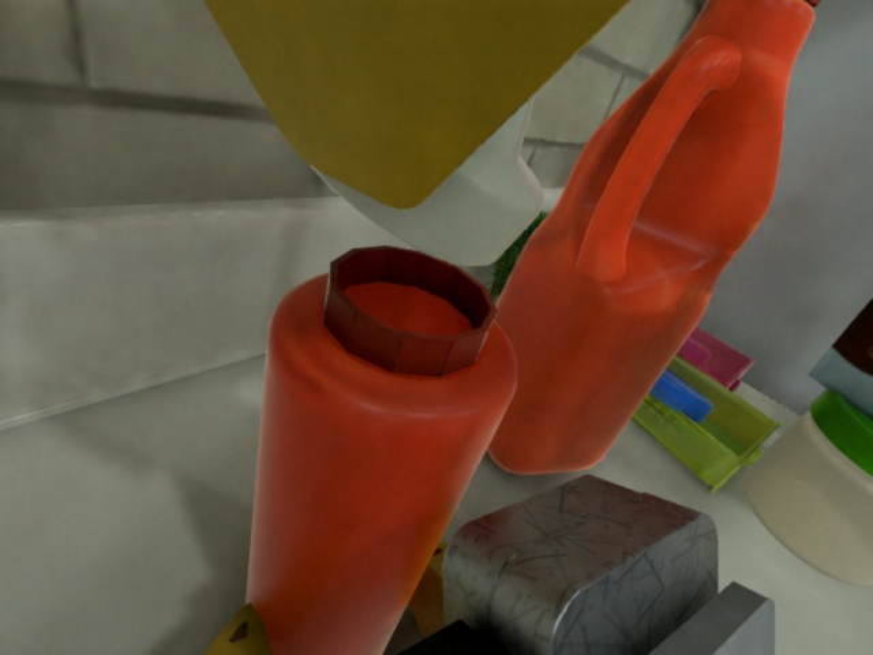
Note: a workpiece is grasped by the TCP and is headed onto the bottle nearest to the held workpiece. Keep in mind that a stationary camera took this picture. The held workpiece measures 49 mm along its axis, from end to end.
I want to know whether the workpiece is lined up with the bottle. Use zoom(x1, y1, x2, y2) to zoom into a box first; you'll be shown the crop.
zoom(170, 0, 640, 470)
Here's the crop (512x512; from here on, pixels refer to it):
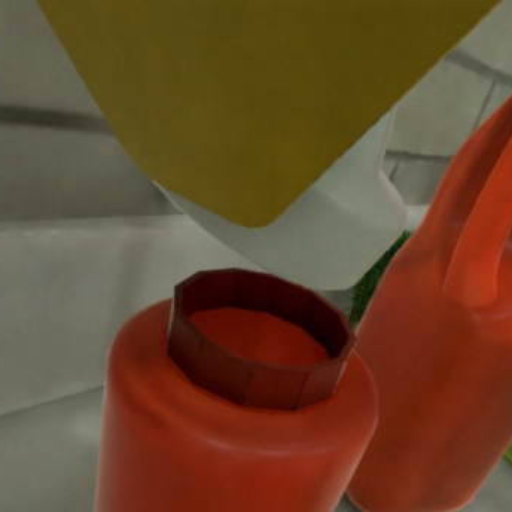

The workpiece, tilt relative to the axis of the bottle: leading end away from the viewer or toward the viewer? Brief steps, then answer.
If it were straight, the workpiece would be seen about 74° from end-on
It's seen about 71° from end-on
Its top leans 74 - 71 = 3° toward the viewer, so its leading end points away from the viewer
Final answer: away

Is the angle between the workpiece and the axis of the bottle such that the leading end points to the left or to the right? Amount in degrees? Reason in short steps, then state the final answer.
Leading end at [250, 195]
10 mm back along its center line: [290, 136]
If it were straight, that would be at [267, 123]
The difference has a component of 25.9 px to the right
At about 7.44 px/mm, that's 25.9 / 7.44 = 3.5 mm
Its top leans asin(3.5 / 10) = 20° that way, so its leading end points to the left
Final answer: left, 20°

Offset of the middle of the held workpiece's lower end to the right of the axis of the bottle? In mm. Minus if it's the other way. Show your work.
Leading end at [250, 195], bottle at [266, 312]
Gap along the axis ≈ 21.8 mm
Pushed straight on, it lands at [222, 319]
Its miss has a component of 41.0 px to the left
Scale that way ≈ 5.66 px/mm
Offset = 41.0 / 5.66 = 7.2 mm
Final answer: -7.2

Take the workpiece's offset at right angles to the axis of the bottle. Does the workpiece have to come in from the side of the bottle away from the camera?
No

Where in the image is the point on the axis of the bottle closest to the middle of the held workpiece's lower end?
[299, 197]
